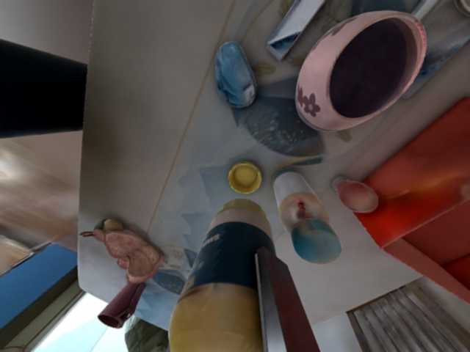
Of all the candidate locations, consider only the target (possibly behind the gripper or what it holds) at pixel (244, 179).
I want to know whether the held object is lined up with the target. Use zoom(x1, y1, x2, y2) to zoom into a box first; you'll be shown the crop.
zoom(100, 102, 350, 352)
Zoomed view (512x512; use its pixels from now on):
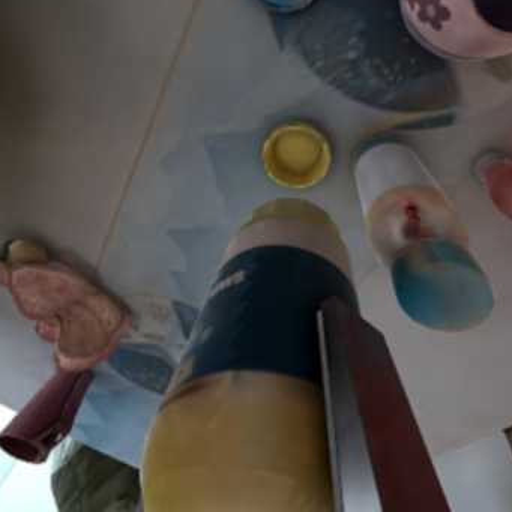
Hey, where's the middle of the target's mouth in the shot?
x=295, y=158
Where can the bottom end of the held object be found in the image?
x=290, y=239
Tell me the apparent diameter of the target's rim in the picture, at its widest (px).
63 px
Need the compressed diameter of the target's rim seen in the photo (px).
56 px
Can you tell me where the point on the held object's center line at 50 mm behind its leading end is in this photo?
x=282, y=317
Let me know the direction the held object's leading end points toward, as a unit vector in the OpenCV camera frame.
[0.12, -0.35, 0.93]
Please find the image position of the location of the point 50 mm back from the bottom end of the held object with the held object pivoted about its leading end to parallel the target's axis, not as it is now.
x=279, y=321
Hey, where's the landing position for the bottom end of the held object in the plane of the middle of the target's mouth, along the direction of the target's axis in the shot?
x=301, y=158
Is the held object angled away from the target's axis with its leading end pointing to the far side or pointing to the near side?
Far side
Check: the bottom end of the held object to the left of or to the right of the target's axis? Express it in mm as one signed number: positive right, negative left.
+5.6
